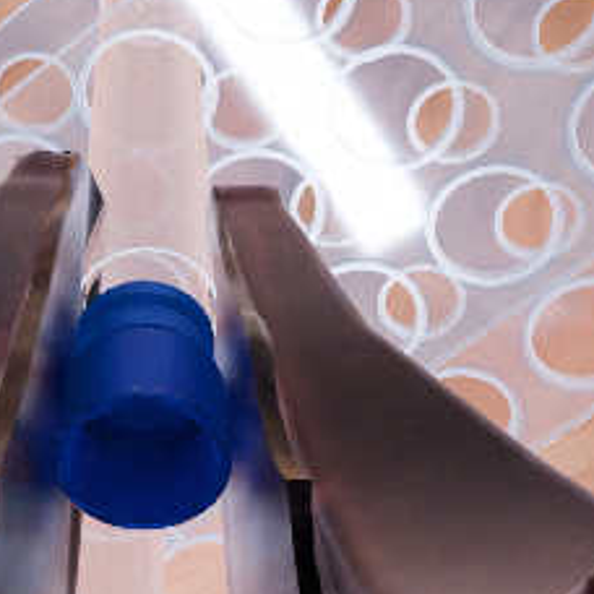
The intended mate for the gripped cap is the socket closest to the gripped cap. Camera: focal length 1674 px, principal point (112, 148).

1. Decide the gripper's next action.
Swing the gripped cap's tail end 4 degrees nearer to the camera, pivoting on its leading end. Shift the gripped cap 0.6 mm further from the camera. Then slide it straight in.
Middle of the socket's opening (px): (146, 311)
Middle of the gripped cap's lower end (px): (144, 326)
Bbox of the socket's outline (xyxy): [78, 251, 214, 369]
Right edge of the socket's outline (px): (216, 312)
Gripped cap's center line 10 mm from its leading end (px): (143, 405)
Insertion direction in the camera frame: [0.03, -0.44, 0.90]
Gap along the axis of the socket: 3.3 mm
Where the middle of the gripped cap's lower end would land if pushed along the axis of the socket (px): (145, 305)
